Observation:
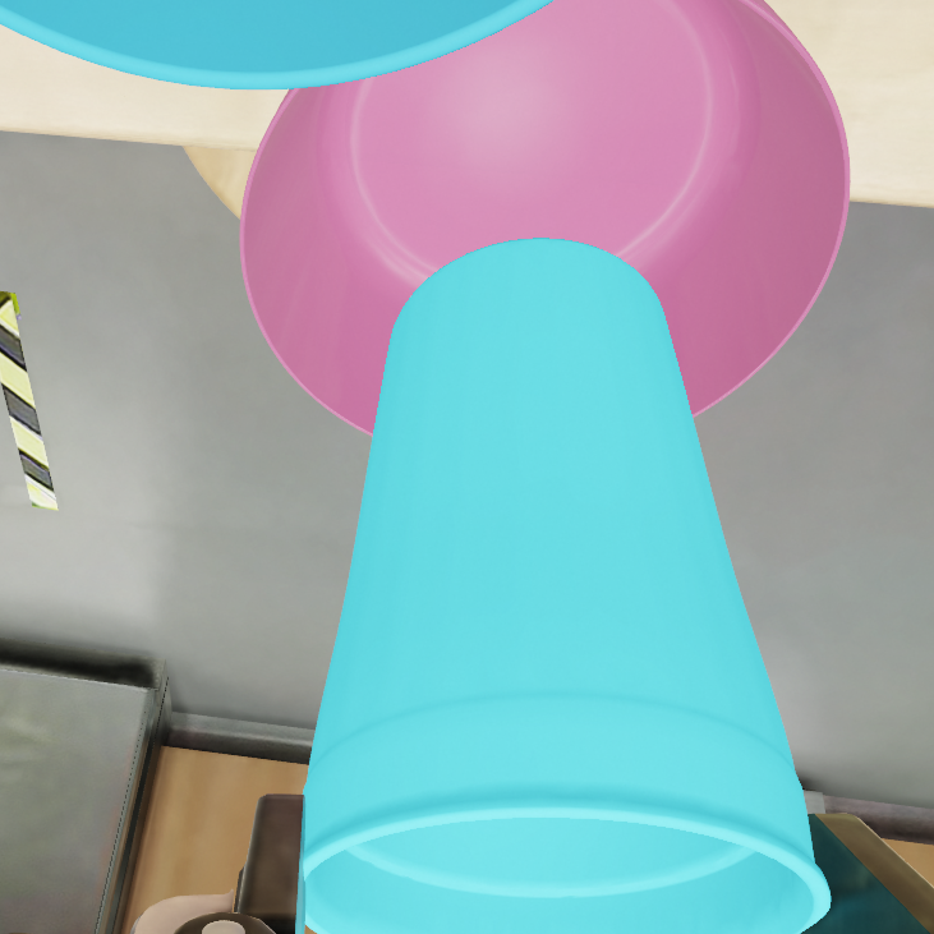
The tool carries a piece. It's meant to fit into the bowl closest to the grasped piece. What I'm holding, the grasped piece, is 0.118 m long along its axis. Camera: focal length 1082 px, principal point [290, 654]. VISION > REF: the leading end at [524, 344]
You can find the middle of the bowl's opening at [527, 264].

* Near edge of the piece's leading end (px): [521, 233]
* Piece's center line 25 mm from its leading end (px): [527, 437]
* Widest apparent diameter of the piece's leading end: 270 px
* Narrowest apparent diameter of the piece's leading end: 199 px
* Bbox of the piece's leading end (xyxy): [394, 233, 662, 434]
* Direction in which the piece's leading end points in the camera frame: [0.09, -0.85, 0.52]
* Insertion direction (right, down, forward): [0.11, -0.83, 0.55]
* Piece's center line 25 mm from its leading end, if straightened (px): [526, 433]
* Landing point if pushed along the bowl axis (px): [523, 286]
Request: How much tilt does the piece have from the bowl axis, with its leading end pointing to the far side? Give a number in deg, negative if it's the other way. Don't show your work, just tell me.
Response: -2
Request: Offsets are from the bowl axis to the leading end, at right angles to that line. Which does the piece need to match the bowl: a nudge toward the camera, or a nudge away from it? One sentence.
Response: It needs a nudge toward the camera.
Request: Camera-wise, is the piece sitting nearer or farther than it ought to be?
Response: farther
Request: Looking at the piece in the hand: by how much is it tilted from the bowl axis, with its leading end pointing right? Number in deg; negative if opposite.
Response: 0
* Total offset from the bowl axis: 5.3 mm
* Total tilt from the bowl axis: 2 degrees
